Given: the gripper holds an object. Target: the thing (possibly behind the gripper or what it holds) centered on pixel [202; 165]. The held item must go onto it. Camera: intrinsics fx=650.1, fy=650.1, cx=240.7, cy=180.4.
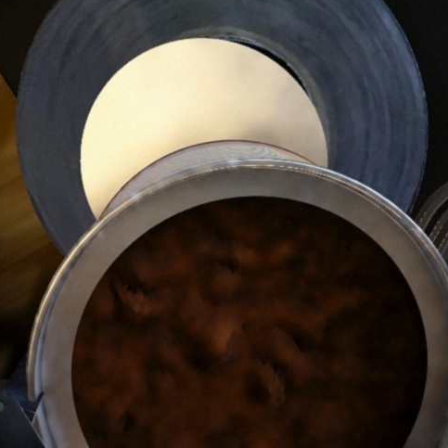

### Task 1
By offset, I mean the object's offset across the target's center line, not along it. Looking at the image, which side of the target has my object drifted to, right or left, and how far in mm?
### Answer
Right, 9.1 mm
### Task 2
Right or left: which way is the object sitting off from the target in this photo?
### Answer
right
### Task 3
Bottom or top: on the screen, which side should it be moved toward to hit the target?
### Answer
top
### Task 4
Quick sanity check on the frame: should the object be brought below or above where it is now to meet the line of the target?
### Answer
Above
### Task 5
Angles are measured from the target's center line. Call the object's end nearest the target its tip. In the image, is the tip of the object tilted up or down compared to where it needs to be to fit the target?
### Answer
down
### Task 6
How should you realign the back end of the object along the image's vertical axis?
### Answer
Tilt it down
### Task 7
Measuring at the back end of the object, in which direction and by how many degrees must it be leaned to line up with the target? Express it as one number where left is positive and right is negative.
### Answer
+8°
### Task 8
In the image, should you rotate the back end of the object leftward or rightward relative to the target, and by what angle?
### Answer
Leftward, 8°
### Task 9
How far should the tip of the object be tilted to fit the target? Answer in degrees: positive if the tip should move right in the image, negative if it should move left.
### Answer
+8°
